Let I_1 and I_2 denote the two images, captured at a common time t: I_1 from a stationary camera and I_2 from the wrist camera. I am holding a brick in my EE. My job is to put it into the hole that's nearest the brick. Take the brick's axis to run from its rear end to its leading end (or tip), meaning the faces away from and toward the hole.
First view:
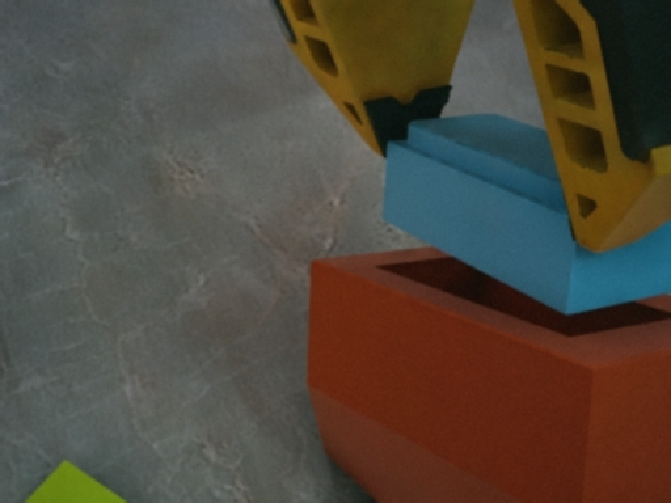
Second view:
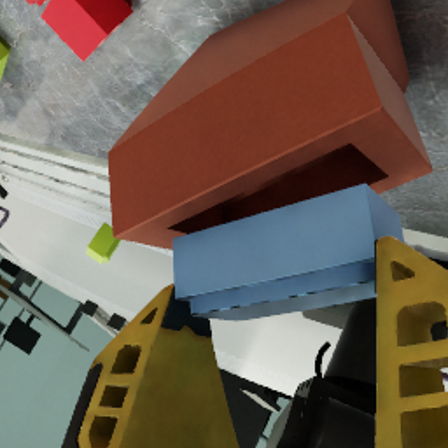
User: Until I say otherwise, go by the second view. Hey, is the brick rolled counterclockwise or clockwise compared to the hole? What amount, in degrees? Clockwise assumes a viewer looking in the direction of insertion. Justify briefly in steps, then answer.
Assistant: Across its leading end, its midline runs from (203, 248) to (384, 200)
Matched to the hole, that would run from (205, 249) to (383, 199)
So it's rolled about 2° clockwise
=> Clockwise, 2°
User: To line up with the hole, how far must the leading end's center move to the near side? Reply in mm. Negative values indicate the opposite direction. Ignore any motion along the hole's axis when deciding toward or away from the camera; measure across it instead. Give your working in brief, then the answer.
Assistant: The second view: leading end at (285, 227), hole at (277, 202)
The first view: leading end at (520, 252), hole at (517, 289)
Let g be the gap along the axis, d the offset away from the second view's camera, and s the offset to the right in the second view
s ≈ 0.6 mm
In the second view it looks 7.8 mm out along the axis: 0.93 g + 0.37 d = 7.8
In the first view it looks 0.1 mm across the axis (right is positive): 0.96 d - 0.29 s = 0.1
Solving: g = 8.3 mm, d = 0.3 mm
=> 0.3
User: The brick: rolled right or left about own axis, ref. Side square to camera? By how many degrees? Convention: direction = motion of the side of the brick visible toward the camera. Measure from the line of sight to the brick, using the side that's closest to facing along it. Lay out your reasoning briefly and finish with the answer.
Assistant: Across its leading end, its midline runs from (203, 248) to (384, 200)
Square to the camera, that would run from (182, 236) to (387, 216)
So it's rolled about 27° left
=> Left, 27°
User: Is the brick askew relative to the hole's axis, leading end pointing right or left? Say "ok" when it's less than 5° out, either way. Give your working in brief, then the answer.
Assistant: Leading end at (285, 227)
20 mm back along its center line: (292, 291)
If it were straight, that would be at (300, 290)
The difference has a component of 8.5 px left
At about 3.43 px/mm, that's 8.5 / 3.43 = 2.5 mm
Its rear end leans asin(2.5 / 20) = 7° that way, so its leading end points right
=> Right
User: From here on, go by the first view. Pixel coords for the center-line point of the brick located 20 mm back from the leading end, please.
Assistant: (530, 165)
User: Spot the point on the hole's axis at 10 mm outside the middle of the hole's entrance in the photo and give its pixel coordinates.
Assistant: (520, 245)
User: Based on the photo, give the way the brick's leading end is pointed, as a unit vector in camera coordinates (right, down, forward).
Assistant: [-0.05, 0.94, 0.34]
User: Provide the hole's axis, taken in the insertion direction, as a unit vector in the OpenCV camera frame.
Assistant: [-0.04, 0.98, 0.22]
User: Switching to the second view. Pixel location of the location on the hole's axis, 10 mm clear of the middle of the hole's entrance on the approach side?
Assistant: (284, 232)
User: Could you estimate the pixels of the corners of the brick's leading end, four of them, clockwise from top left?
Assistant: (171, 238), (365, 182), (399, 214), (230, 257)
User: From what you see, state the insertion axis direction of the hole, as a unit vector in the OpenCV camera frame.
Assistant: [-0.24, -0.90, 0.36]
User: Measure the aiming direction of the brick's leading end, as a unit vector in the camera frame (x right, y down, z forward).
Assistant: [-0.12, -0.92, 0.37]
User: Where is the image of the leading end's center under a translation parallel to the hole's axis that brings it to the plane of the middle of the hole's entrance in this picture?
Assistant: (279, 202)
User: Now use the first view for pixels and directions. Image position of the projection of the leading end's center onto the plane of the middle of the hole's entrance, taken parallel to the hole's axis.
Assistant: (518, 288)
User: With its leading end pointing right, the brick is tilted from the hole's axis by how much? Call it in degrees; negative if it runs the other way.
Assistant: -2
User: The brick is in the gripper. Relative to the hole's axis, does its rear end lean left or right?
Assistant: Right
